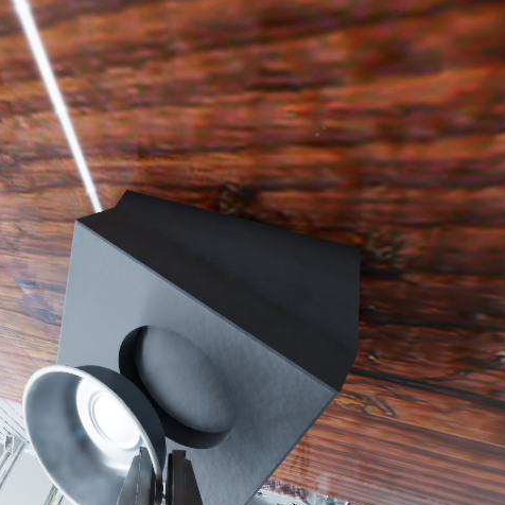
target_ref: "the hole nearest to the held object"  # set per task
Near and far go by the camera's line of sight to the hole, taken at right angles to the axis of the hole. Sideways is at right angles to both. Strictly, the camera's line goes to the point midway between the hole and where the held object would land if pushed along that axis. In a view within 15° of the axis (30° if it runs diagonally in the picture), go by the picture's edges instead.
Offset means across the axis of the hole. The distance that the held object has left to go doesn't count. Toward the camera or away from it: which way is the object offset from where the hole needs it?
Away
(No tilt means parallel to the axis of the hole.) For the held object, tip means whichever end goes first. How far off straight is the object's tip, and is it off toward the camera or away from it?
7°, away from the camera
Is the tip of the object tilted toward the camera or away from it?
away
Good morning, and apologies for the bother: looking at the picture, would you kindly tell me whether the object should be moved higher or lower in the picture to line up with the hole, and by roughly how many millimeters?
Lower, by 7 mm
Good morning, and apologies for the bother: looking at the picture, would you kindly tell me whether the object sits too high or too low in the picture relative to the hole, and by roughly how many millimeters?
Too high, by 7 mm
